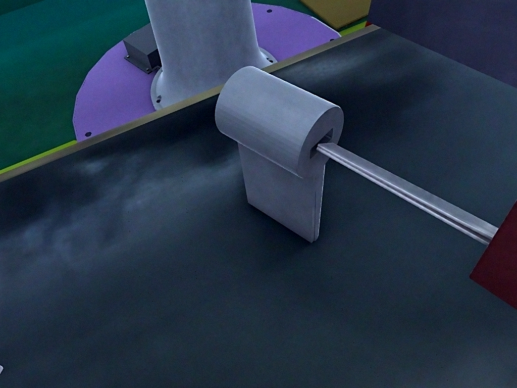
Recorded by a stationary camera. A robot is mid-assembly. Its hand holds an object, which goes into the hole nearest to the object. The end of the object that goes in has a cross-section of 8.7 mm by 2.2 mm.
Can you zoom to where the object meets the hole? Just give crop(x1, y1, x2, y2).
crop(290, 110, 440, 260)
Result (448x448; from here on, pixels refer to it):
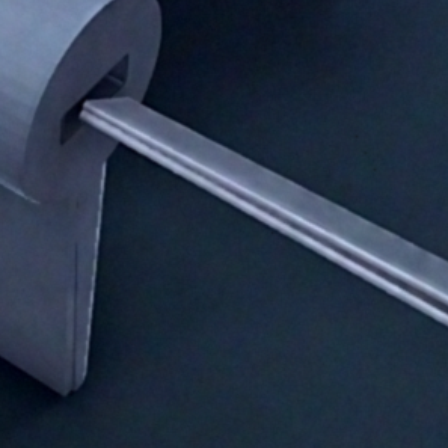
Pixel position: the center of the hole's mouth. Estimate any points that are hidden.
(94, 99)
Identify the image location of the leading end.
(104, 107)
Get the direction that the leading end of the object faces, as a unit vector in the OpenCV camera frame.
[-0.71, -0.48, 0.52]
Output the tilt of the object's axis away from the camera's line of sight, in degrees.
63
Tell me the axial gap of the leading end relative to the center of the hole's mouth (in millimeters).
1.5
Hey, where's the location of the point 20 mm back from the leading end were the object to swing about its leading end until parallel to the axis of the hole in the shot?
(280, 198)
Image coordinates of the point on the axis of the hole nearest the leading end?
(107, 105)
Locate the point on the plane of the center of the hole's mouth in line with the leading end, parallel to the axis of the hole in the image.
(91, 101)
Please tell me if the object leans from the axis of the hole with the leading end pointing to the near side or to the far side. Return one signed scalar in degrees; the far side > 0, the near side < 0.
5
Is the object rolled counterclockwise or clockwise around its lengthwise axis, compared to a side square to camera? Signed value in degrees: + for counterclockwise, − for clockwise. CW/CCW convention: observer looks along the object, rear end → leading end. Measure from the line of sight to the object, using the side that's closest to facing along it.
17
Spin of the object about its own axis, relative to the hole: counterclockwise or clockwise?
clockwise
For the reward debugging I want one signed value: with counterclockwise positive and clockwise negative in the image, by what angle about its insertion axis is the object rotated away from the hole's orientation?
-34°
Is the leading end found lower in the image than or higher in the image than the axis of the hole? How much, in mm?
0.3 mm lower
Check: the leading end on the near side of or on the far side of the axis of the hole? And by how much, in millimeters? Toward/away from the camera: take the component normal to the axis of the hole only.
0.5 mm to the near side
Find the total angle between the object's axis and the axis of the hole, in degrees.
5
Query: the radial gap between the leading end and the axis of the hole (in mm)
0.6
